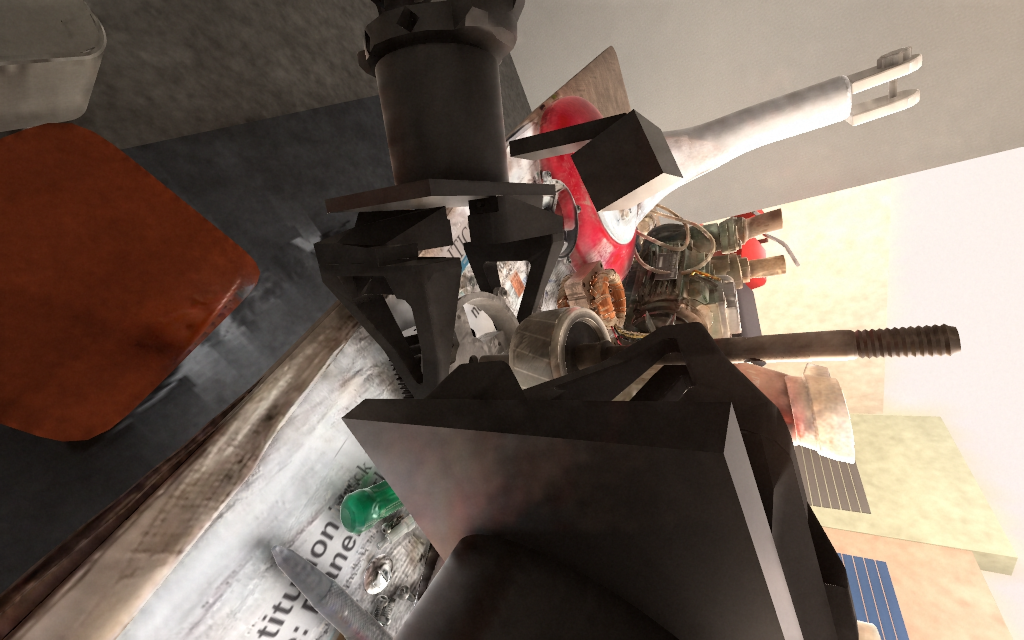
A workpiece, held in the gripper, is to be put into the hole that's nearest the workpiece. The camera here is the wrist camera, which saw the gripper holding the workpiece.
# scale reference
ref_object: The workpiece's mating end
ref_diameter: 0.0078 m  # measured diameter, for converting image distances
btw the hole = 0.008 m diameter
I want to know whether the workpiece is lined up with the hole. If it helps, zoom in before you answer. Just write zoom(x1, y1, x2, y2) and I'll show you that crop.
zoom(440, 330, 540, 430)
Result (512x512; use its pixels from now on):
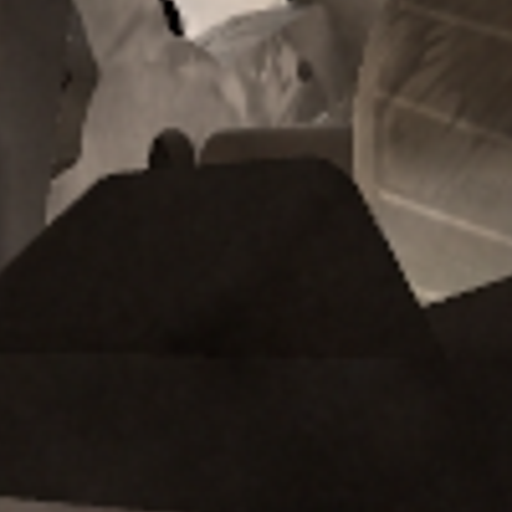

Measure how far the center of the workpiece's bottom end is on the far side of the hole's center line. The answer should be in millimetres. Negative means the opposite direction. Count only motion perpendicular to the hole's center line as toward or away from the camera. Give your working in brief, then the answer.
Leading end at (226, 165), hole at (172, 163)
Gap along the axis ≈ 11.0 mm
Pushed straight in, it lands at (151, 169)
Its miss has a component of 22.0 px to the near side
Scale that way ≈ 5.91 px/mm
Offset = 22.0 / 5.91 = 3.7 mm
Answer: -3.7

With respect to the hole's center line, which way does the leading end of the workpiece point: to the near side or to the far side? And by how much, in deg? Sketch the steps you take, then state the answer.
Leading end at (226, 165)
30 mm back along its center line: (428, 155)
If it were straight, that would be at (456, 150)
The difference has a component of 25.5 px to the near side
At about 5.52 px/mm, that's 25.5 / 5.52 = 4.6 mm
Its tail end leans asin(4.6 / 30) = 9° that way, so its leading end points to the far side
Answer: 9 degrees to the far side

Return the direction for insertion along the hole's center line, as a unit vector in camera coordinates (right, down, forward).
[-0.81, 0.11, 0.57]

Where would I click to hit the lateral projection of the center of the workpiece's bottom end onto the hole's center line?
(247, 159)
